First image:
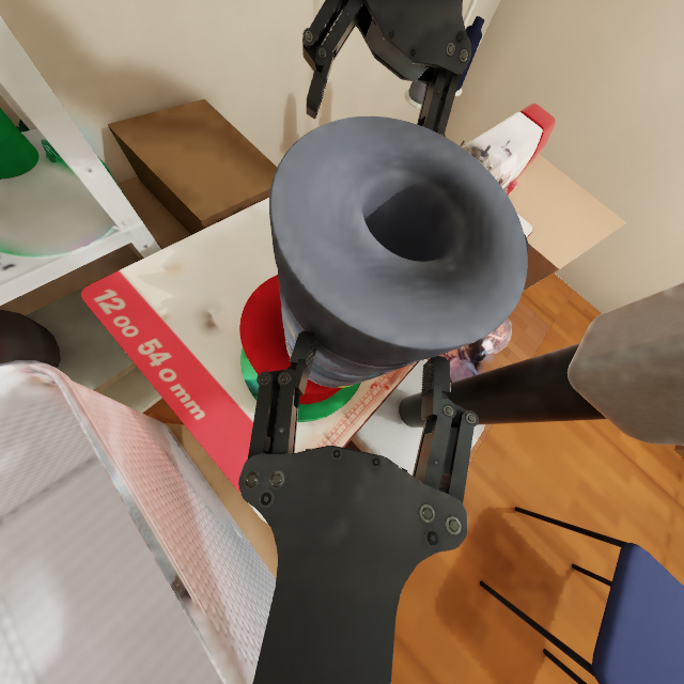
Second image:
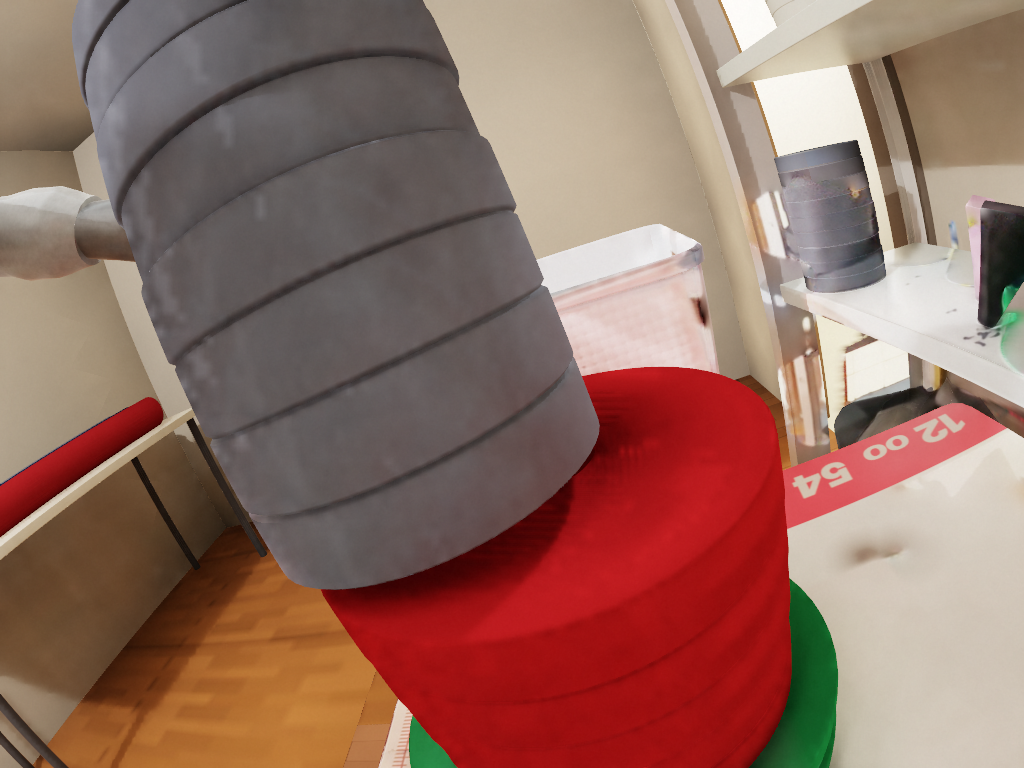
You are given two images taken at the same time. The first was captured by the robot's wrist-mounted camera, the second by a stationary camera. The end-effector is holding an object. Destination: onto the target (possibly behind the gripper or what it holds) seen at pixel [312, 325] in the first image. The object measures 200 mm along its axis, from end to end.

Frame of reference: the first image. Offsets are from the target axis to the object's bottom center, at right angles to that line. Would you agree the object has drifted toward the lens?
Yes
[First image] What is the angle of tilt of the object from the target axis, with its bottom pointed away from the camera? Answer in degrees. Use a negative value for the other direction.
5
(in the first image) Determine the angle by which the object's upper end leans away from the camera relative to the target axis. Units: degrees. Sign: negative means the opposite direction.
-5
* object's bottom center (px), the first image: (336, 337)
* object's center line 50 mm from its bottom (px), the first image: (344, 324)
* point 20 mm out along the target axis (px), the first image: (313, 318)
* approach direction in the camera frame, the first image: [-0.20, 0.34, 0.92]
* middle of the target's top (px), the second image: (531, 463)
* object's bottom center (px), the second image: (435, 483)
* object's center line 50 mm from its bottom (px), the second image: (373, 355)
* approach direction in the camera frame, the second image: [0.34, 0.90, 0.28]
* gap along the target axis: 7 mm
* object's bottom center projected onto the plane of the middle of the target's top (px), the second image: (442, 499)
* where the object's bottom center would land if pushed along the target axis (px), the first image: (335, 339)
